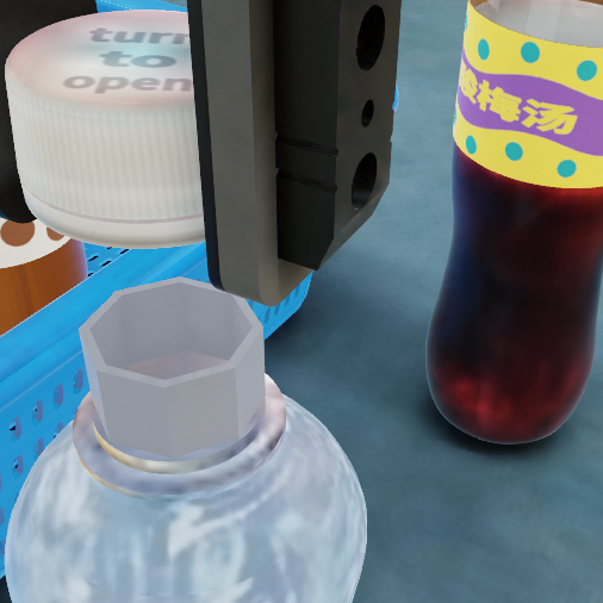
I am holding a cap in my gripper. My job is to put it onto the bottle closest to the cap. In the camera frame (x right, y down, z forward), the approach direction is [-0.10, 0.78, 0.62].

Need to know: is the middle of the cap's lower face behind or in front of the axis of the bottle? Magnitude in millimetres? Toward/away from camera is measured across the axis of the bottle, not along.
2.7 mm in front
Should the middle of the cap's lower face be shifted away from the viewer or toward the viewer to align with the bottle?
away
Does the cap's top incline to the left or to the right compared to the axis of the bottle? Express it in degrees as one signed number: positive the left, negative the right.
1
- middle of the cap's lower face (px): [159, 182]
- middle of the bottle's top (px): [172, 327]
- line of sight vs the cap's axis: 61°
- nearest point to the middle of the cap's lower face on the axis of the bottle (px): [154, 171]
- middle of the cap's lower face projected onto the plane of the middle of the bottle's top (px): [176, 339]
